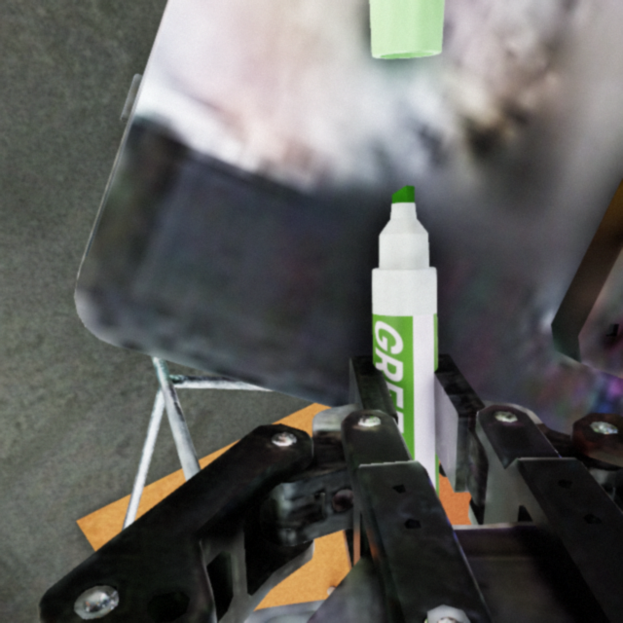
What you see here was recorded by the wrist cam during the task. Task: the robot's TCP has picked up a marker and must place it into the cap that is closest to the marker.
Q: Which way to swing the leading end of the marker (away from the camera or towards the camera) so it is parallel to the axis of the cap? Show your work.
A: If it were straight, the marker would be seen about 97° from end-on
It's seen about 84° from end-on
Its back end leans 97 - 84 = 13° towards the camera, so its leading end points away from the camera
Final answer: towards

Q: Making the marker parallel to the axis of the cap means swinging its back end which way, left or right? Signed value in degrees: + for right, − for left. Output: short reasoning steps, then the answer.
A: Leading end at (404, 186)
50 mm back along its center line: (407, 373)
If it were straight, that would be at (403, 361)
The difference has a component of 3.5 px right
At about 3.6 px/mm, that's 3.5 / 3.6 = 1.0 mm
Its back end leans asin(1.0 / 50) = 1° that way, so its leading end points left
Final answer: -1

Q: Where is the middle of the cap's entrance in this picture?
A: (406, 55)

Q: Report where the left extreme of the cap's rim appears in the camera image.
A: (379, 56)

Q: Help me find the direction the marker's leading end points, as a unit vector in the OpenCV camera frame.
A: [-0.03, -0.99, -0.10]

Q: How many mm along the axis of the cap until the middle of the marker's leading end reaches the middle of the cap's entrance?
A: 32.0 mm

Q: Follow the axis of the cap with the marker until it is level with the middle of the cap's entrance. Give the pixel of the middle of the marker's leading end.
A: (406, 54)

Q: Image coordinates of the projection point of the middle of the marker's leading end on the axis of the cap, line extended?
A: (405, 185)
